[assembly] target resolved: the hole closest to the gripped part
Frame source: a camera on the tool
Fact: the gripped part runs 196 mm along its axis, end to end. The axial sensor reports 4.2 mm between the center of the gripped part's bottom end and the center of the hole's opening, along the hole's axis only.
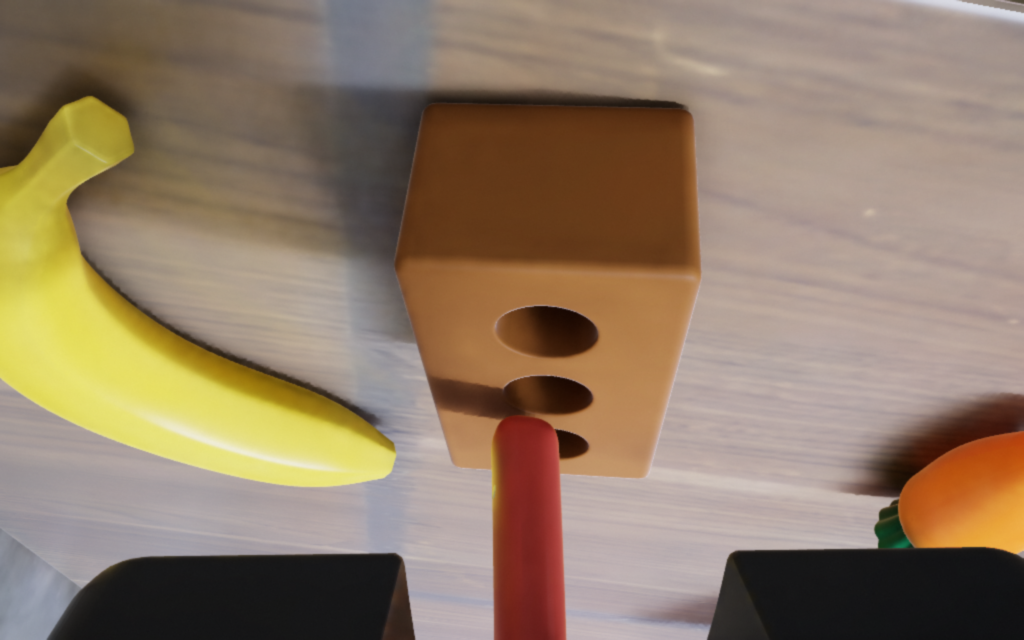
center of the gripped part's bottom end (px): (524, 424)
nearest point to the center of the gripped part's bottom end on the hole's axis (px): (546, 413)

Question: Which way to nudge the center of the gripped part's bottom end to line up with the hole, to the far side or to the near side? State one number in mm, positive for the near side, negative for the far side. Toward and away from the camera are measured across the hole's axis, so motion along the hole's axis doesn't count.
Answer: 6.9

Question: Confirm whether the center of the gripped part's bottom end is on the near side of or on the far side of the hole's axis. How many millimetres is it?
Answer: 6.9 mm to the far side

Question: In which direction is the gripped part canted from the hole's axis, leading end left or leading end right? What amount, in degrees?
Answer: 0.9° left

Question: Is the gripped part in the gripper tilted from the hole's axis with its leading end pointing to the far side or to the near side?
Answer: far side
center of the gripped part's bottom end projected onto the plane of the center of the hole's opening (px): (525, 407)
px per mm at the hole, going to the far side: 2.0
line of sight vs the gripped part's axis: 55.9°
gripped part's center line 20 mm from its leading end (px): (519, 502)

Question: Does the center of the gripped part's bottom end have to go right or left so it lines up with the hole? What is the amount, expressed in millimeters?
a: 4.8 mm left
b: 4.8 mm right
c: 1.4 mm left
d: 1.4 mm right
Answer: b

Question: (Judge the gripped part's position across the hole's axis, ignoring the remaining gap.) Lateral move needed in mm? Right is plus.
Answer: 4.8 mm
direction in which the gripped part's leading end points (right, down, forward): [0.06, -0.75, 0.66]
